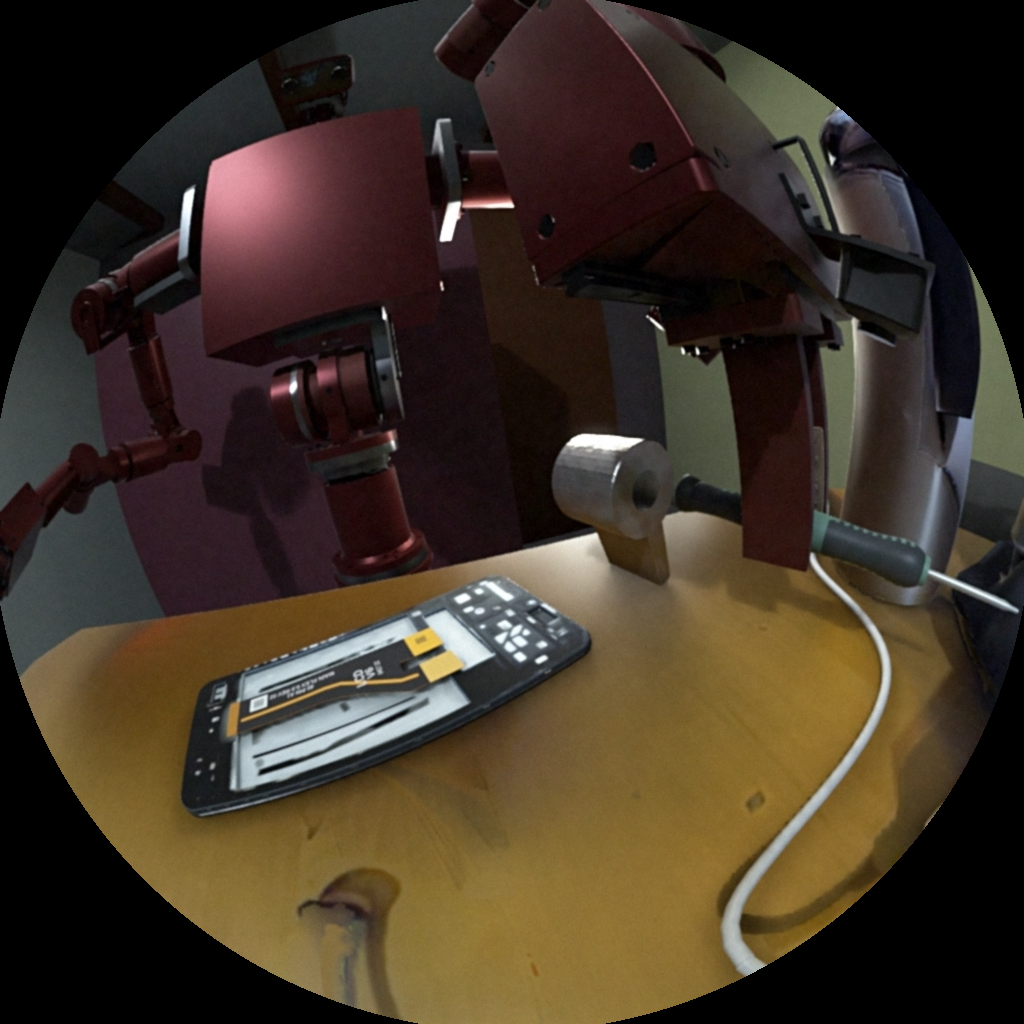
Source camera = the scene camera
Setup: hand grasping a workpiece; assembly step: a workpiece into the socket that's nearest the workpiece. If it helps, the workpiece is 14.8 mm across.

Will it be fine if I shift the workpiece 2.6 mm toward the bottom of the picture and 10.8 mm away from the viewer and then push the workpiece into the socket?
No. That move goes the wrong way. Swing the workpiece's rear end 2.5 degrees toward the top of the picture, pivoting on its leading end. Move the workpiece 2.6 mm toward the bottom of the picture and 10.8 mm toward the viewer. Then slide it straight in.

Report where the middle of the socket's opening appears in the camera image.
(646, 490)

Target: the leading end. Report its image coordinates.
(681, 491)

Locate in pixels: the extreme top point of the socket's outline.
(650, 470)

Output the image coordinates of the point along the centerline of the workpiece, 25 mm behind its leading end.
(736, 507)

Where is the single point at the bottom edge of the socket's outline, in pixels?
(641, 511)

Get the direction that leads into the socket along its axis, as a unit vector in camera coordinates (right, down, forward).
[-0.50, -0.21, 0.84]

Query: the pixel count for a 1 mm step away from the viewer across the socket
1.5

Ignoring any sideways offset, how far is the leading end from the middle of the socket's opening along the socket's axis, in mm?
9.4 mm

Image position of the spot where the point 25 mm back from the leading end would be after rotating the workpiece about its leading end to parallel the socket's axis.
(736, 504)

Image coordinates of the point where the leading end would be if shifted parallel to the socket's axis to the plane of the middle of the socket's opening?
(662, 487)

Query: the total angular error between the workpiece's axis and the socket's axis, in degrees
2.6
